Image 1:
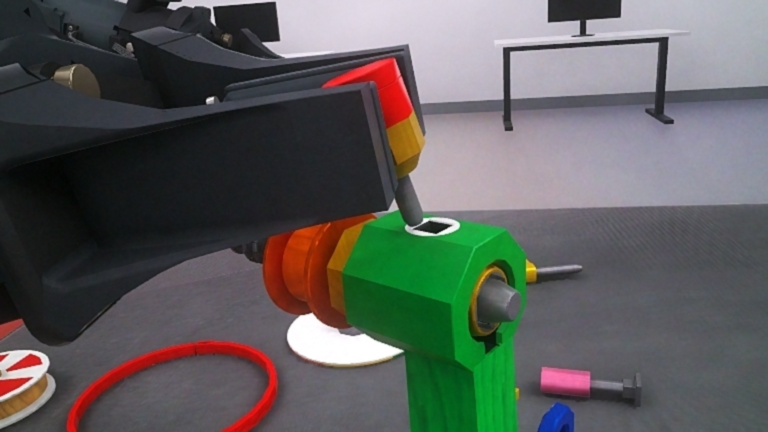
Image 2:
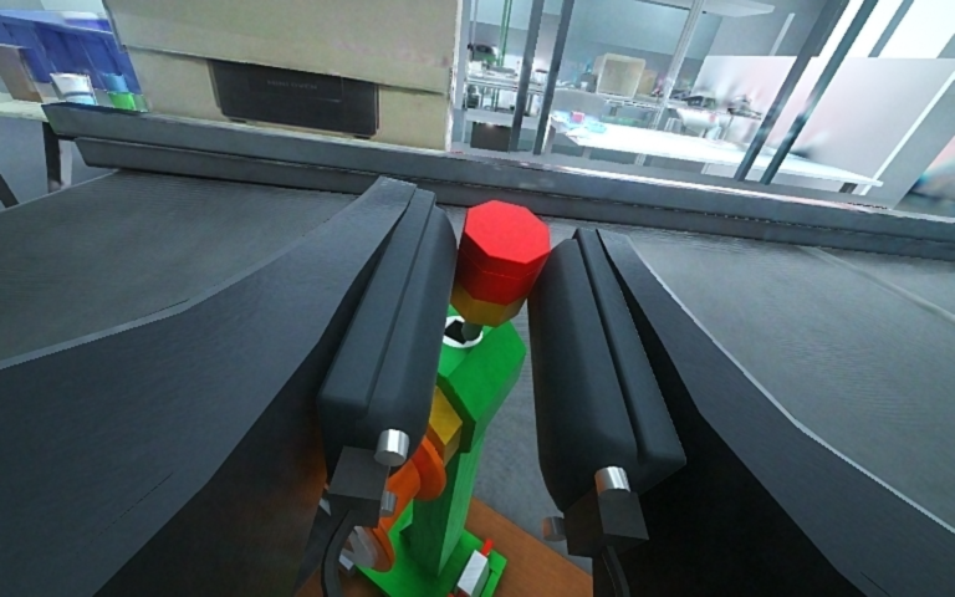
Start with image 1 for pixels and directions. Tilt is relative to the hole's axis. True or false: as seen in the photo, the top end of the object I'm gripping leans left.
True
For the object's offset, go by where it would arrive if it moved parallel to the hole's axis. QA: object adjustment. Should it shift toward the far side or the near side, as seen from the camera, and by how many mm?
Far side, 2.2 mm
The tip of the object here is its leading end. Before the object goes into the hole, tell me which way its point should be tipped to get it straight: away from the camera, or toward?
Toward
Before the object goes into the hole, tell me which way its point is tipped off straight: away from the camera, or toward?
Away
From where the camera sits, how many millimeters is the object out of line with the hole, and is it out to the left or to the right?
3.8 mm, to the left
